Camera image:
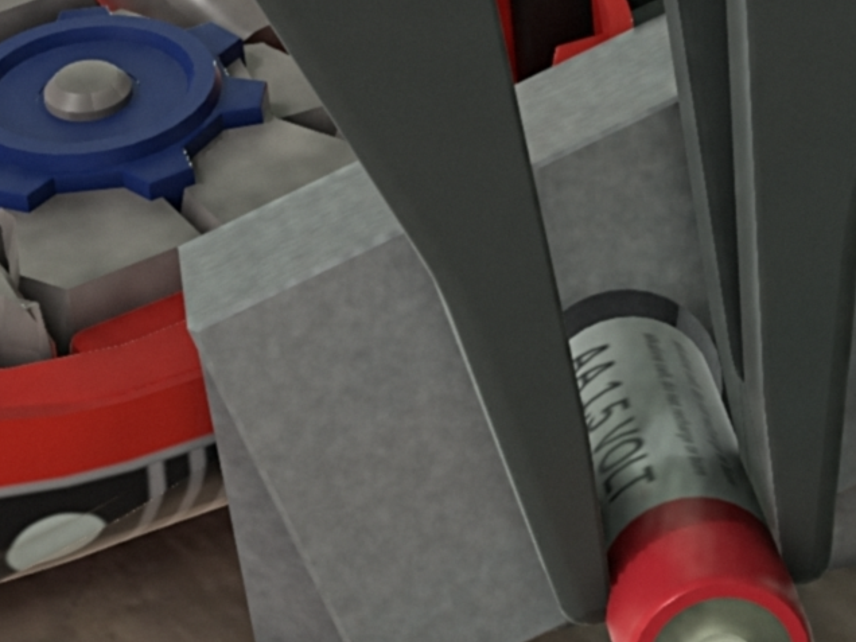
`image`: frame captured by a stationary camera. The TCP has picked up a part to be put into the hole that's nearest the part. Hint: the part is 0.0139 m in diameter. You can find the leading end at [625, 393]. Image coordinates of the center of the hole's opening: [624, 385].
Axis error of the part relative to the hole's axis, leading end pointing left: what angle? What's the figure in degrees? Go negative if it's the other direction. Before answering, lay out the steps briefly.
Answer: Leading end at [625, 393]
30 mm back along its center line: [681, 553]
If it were straight, that would be at [668, 484]
The difference has a component of 15.4 px right
At about 13.22 px/mm, that's 15.4 / 13.22 = 1.2 mm
Its back end leans asin(1.2 / 30) = 2° that way, so its leading end points left
So: 2
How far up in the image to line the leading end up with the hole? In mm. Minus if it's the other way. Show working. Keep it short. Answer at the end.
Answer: Leading end at [625, 393], hole at [624, 385]
Gap along the axis ≈ 3.5 mm
Pushed straight in, it lands at [620, 383]
Its miss has a component of 2.1 px up in the image
Scale that way ≈ 11.96 px/mm
Offset = 2.1 / 11.96 = 0.2 mm
So: -0.2
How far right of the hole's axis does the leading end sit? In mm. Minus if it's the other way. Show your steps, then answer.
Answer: Leading end at [625, 393], hole at [624, 385]
Gap along the axis ≈ 3.5 mm
Pushed straight in, it lands at [620, 383]
Its miss has a component of 3.4 px left
Scale that way ≈ 12.23 px/mm
Offset = 3.4 / 12.23 = 0.3 mm
So: -0.3
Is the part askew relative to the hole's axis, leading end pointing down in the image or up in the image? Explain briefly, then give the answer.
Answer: Leading end at [625, 393]
30 mm back along its center line: [681, 553]
If it were straight, that would be at [668, 484]
The difference has a component of 70.8 px down in the image
At about 12.85 px/mm, that's 70.8 / 12.85 = 5.5 mm
Its back end leans asin(5.5 / 30) = 11° that way, so its leading end points up in the image
So: up
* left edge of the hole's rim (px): [525, 386]
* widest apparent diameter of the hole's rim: 198 px
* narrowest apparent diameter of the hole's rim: 189 px
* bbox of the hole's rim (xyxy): [526, 289, 721, 480]
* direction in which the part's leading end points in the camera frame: [-0.08, -0.40, 0.91]
